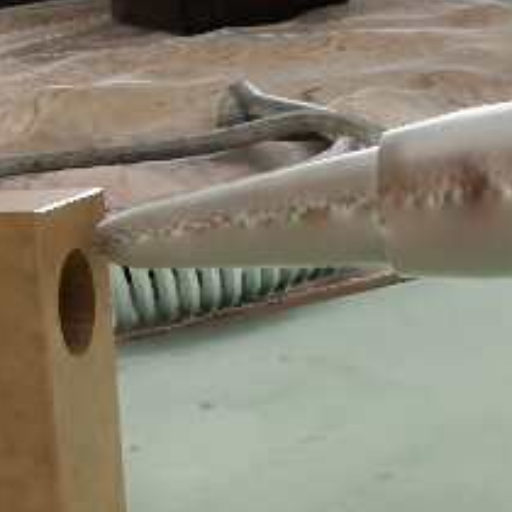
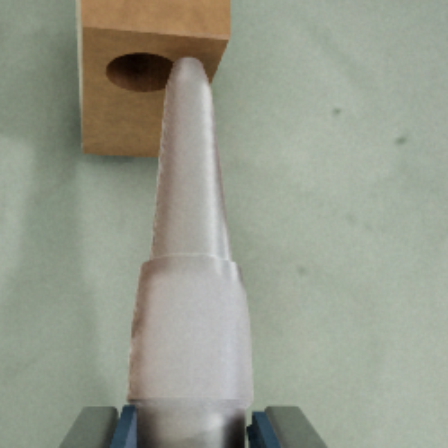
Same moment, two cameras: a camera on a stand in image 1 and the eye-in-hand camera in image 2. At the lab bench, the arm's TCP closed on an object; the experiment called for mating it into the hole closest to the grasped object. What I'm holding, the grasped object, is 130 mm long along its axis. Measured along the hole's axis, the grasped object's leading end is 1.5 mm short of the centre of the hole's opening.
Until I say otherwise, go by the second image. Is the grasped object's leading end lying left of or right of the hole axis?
Right
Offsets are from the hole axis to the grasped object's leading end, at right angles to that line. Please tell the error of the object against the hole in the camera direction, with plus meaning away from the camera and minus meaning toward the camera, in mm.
-4.9 mm
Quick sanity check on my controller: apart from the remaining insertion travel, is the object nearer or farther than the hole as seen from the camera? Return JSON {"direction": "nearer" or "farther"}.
{"direction": "nearer"}
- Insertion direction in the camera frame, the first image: [-0.96, 0.03, 0.27]
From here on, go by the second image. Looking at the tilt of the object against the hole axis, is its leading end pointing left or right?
Right
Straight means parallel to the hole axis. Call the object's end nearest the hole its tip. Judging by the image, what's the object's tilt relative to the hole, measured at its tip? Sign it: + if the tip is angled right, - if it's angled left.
2°
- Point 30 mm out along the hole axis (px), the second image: x=149, y=244
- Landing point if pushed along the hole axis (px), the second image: x=187, y=57
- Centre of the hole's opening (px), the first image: x=77, y=303
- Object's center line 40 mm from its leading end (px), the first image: x=435, y=197
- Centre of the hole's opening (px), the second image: x=143, y=73
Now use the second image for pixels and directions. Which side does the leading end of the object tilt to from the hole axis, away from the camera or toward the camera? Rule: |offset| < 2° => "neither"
Away
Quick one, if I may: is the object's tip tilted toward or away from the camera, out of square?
Away
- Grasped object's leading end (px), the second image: x=188, y=66
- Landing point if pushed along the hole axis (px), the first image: x=92, y=242
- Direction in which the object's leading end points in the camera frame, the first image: [-0.94, 0.12, 0.32]
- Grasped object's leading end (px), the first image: x=104, y=242
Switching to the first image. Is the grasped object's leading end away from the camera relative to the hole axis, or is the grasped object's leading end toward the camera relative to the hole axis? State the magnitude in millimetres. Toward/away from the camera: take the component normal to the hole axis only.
Away, 6.1 mm
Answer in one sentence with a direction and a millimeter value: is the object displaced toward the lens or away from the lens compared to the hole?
It is displaced 6.1 mm away from the lens.
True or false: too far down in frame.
False
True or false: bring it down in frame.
True
